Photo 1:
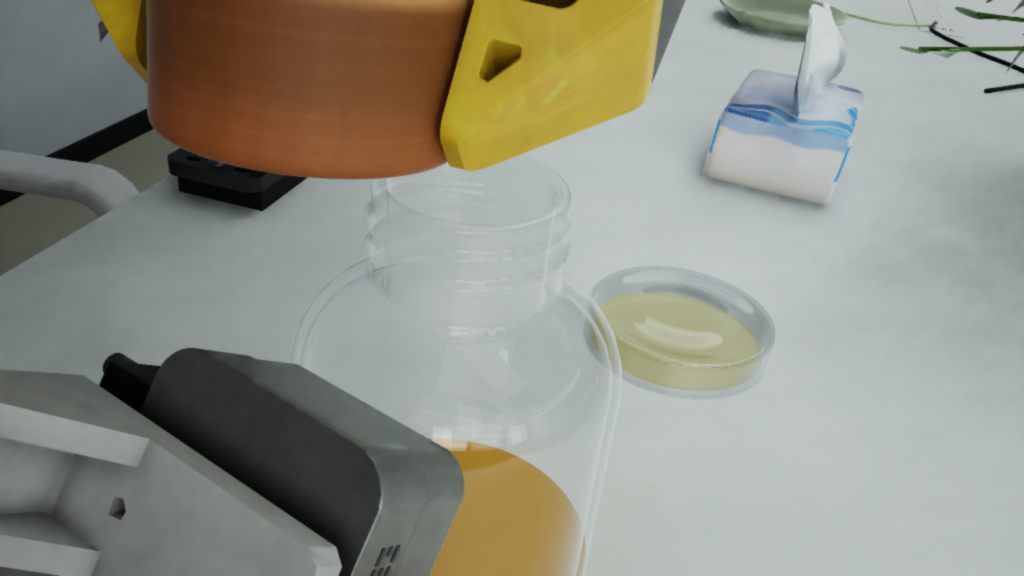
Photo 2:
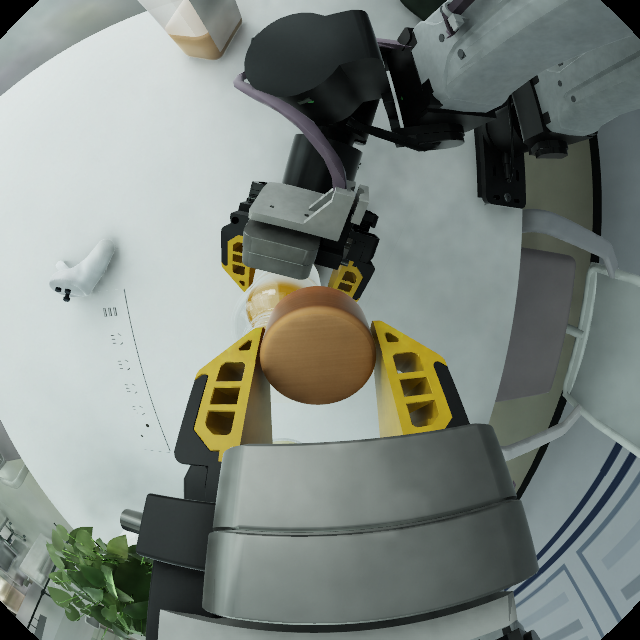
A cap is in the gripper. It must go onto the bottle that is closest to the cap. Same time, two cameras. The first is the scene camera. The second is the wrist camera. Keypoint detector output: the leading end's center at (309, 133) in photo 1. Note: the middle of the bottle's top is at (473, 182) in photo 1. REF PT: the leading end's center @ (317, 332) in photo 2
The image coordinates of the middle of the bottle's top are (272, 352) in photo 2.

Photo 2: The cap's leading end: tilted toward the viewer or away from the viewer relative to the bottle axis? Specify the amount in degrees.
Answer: Toward, 8 deg
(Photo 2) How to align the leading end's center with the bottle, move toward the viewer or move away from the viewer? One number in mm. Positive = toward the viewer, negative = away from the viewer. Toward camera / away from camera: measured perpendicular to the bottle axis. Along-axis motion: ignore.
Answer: -18
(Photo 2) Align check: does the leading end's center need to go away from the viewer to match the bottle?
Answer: Yes
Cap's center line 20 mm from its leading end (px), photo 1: (317, 8)
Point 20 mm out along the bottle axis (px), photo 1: (482, 71)
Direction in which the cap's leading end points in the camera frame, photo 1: [-0.16, 0.90, 0.40]
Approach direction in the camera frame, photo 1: [-0.10, 0.85, 0.51]
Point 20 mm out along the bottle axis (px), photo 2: (267, 369)
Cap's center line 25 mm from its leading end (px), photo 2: (318, 360)
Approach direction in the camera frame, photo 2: [-0.04, -0.31, 0.95]
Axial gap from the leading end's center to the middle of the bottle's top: 9 mm
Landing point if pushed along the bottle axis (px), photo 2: (316, 326)
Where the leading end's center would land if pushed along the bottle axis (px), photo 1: (310, 181)
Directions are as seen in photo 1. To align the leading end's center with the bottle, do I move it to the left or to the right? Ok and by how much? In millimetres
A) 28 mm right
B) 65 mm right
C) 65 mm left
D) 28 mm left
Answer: A
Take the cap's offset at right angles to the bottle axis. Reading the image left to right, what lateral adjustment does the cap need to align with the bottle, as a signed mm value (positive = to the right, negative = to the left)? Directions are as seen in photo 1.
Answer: +28 mm
